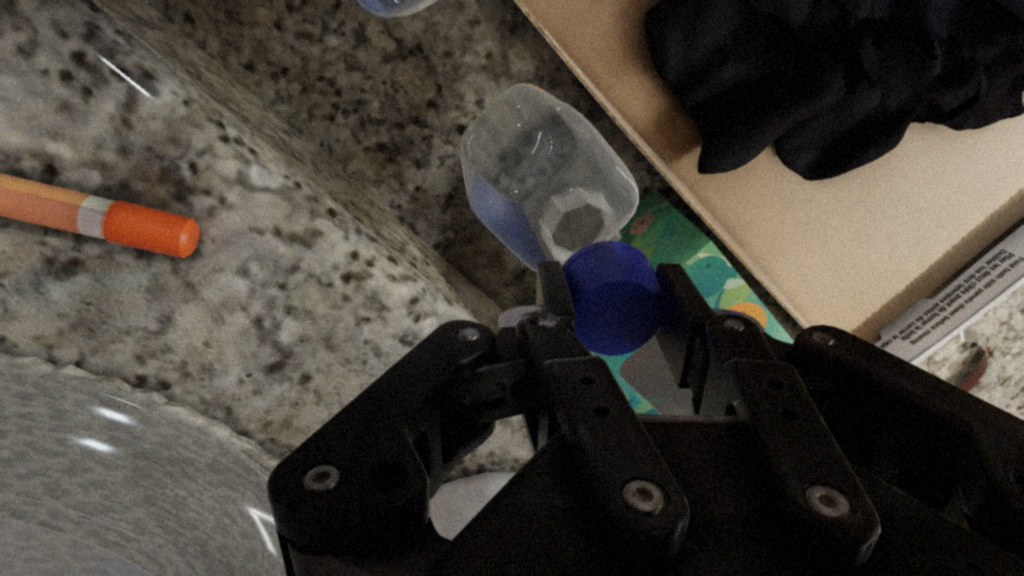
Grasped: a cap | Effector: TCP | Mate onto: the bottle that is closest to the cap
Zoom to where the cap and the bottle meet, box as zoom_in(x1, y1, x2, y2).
zoom_in(500, 170, 700, 370)
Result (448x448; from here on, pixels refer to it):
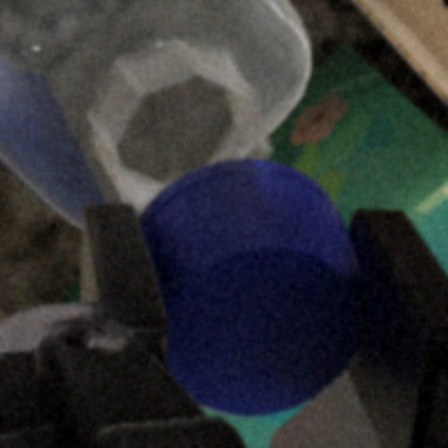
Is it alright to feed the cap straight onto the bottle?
Not yet. Tilt the cap's back end 6° to the right and 3° toward the top of the picture, pivoting on its leading end. Shift the cap 0.26 cm to the left and 1.04 cm toward the top of the picture. Then push it straight on.
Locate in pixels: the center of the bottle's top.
(189,149)
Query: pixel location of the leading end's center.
(234,257)
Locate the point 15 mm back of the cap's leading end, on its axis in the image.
(253,309)
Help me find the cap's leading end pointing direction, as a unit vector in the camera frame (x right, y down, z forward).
[-0.02, -0.46, 0.89]
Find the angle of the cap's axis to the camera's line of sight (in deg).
29
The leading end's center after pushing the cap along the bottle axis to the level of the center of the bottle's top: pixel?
(202,212)
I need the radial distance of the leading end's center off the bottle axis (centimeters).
1.07
